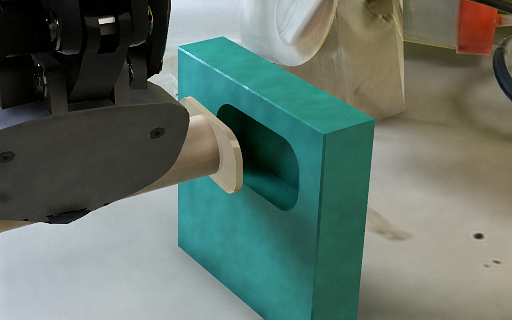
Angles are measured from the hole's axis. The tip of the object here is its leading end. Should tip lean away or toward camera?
away

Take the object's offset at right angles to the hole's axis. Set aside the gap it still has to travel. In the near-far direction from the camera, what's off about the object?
It's too far from the camera.

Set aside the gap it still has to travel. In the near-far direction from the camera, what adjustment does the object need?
Move it nearer the camera.

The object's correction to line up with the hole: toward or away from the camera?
Toward

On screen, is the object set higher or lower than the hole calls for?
higher

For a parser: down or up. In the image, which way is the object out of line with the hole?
up
